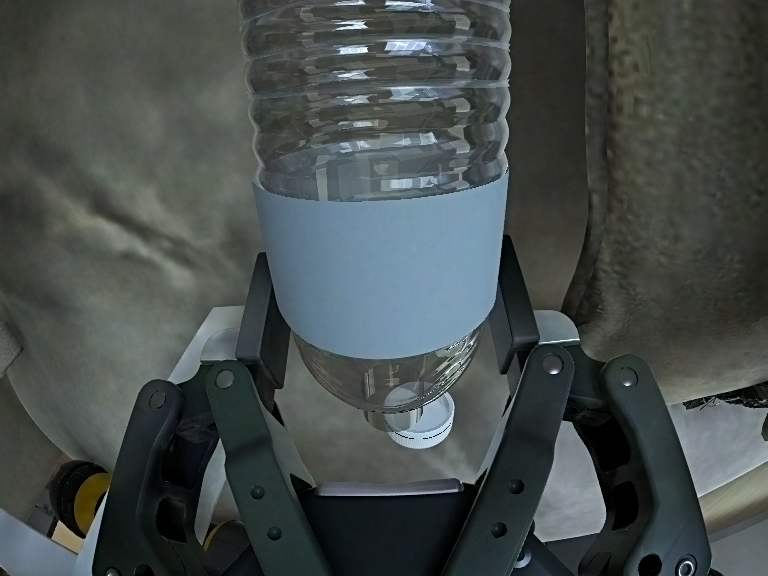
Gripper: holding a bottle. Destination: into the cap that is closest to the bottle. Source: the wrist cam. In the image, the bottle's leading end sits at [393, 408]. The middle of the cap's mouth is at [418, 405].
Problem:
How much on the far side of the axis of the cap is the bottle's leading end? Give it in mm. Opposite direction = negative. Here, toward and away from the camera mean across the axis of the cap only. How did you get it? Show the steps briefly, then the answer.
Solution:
Leading end at [393, 408], cap at [418, 405]
Gap along the axis ≈ 1.2 mm
Pushed straight in, it lands at [393, 411]
Its miss has a component of 4.4 px towards the camera
Scale that way ≈ 1.93 px/mm
Offset = 4.4 / 1.93 = 2.3 mm
So: -2.3
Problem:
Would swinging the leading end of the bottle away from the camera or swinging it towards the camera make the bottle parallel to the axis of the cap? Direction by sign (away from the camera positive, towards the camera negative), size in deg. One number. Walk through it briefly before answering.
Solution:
Leading end at [393, 408]
50 mm back along its center line: [387, 301]
If it were straight, that would be at [387, 302]
The difference has a component of 0.4 px away from the camera
At about 1.84 px/mm, that's 0.4 / 1.84 = 0.2 mm
Its back end leans asin(0.2 / 50) = 0° that way
So: 0
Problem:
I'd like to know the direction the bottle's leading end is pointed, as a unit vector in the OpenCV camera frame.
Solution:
[0.05, 0.85, 0.53]
